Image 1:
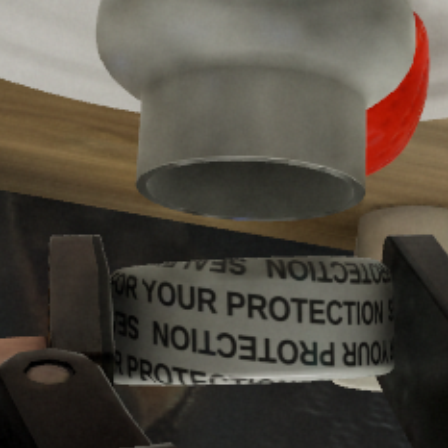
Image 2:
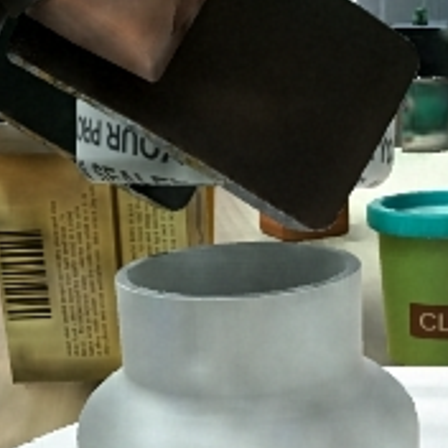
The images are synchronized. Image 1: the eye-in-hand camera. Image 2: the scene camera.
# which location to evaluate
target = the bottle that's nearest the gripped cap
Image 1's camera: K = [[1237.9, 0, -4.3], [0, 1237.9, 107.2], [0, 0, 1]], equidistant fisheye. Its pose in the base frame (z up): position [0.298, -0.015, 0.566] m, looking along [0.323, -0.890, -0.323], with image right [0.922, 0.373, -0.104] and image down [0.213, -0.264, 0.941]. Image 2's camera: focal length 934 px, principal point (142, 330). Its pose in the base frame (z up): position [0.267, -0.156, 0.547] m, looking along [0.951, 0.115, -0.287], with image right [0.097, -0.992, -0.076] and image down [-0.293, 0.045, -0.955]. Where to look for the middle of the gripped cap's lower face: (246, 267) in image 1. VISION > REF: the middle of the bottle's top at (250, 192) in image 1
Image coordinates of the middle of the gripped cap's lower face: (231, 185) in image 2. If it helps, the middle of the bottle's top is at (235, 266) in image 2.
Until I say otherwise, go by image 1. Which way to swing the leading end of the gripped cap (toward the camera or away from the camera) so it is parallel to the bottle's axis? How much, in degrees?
away, 9°
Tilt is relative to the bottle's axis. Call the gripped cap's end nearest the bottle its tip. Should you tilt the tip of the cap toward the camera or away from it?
away
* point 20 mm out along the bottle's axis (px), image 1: (242, 335)
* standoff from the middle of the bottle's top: 10.6 mm
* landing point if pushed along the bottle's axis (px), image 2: (235, 266)
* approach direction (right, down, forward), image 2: [0.08, 0.95, 0.29]
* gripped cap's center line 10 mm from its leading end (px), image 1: (248, 340)
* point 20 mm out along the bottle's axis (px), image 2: (228, 110)
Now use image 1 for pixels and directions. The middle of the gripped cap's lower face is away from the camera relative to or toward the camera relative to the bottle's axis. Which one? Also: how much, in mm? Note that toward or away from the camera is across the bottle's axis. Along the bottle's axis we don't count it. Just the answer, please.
toward, 0.1 mm
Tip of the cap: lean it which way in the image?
Right
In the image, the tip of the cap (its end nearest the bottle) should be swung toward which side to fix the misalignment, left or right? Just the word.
right
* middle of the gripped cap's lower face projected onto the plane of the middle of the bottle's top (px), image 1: (250, 192)
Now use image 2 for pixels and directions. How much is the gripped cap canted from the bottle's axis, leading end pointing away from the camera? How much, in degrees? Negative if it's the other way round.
-9
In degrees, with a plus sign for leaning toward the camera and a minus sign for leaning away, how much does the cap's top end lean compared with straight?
-9°
